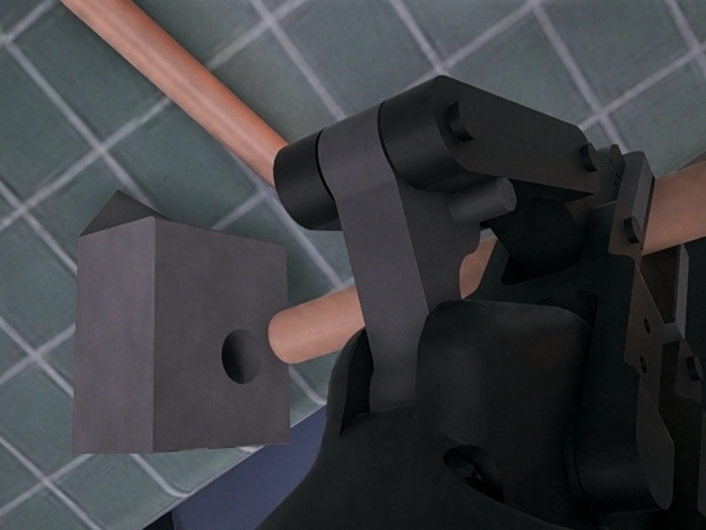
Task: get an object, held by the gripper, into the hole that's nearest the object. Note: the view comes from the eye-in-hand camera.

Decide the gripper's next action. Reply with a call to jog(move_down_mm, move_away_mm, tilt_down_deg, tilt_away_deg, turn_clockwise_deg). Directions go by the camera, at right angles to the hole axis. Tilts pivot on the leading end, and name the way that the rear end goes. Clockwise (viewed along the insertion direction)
jog(3.5, 0.4, 9, -7, 0)

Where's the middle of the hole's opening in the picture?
(241, 356)

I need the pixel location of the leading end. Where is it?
(280, 340)

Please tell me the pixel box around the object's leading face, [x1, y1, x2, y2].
[264, 316, 295, 364]

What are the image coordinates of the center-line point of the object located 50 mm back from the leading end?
(428, 290)

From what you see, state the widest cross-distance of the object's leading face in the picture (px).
49 px

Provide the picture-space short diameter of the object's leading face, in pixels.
28 px

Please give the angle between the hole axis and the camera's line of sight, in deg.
44.3°

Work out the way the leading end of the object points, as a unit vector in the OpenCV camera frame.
[-0.82, 0.31, 0.48]

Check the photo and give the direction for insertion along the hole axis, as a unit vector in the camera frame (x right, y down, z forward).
[-0.79, 0.15, 0.60]

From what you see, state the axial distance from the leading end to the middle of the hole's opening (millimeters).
17 mm

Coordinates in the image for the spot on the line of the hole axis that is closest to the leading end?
(282, 351)

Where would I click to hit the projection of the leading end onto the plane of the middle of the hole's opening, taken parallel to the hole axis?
(239, 345)
